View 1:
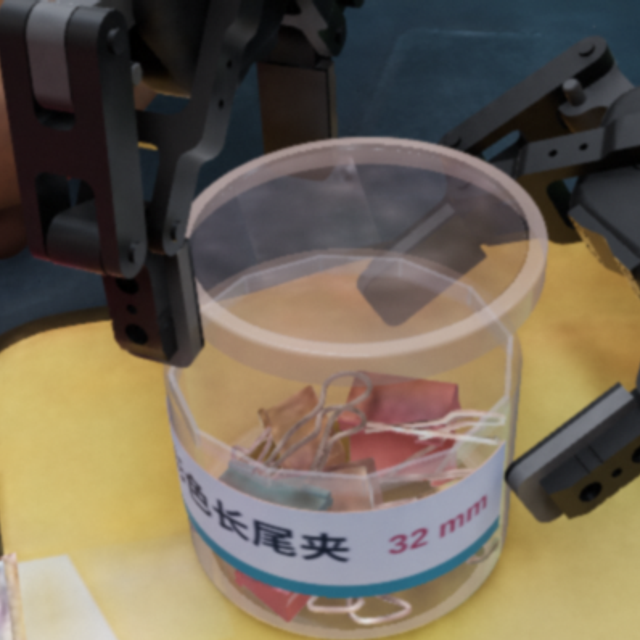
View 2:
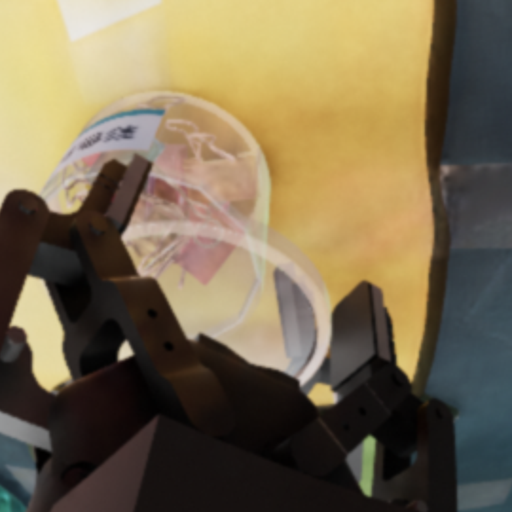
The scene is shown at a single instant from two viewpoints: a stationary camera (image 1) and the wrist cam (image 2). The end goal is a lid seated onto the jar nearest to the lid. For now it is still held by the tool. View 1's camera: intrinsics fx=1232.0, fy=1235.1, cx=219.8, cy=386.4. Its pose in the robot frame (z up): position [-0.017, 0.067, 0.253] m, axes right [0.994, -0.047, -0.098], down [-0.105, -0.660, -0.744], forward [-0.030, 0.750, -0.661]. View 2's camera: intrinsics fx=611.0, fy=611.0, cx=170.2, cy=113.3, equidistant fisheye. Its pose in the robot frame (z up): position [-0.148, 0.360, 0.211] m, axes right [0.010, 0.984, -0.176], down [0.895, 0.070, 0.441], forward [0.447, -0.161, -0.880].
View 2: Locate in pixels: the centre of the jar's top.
(140, 269)

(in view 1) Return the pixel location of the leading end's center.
(357, 263)

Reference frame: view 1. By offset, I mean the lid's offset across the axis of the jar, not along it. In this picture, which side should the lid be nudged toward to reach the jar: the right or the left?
It should be nudged toward the left.

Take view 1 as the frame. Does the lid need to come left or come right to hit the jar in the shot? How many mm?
Left, 5.5 mm

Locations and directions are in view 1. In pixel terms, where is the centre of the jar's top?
(339, 355)

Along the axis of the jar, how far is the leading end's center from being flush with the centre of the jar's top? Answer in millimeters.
12.7 mm

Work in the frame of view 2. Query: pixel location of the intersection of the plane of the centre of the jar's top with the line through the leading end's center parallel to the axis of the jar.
(198, 291)

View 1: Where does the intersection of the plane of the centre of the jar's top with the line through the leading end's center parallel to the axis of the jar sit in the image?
(358, 300)

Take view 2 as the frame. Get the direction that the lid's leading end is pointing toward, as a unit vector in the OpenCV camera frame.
[0.18, -0.44, 0.88]

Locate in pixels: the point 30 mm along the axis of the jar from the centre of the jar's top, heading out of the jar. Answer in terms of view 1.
(335, 263)

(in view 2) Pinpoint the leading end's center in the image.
(194, 314)

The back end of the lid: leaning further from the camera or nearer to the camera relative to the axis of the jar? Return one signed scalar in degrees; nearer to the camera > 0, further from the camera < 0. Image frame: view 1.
1

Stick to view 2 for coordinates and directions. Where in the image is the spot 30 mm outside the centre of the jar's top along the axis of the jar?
(121, 325)

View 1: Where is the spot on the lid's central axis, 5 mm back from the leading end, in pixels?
(356, 248)

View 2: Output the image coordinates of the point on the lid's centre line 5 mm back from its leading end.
(191, 323)

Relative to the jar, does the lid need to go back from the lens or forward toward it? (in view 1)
Forward toward the lens, 23.4 mm.

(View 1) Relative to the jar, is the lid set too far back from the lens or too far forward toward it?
Too far back from the lens, 23.4 mm.
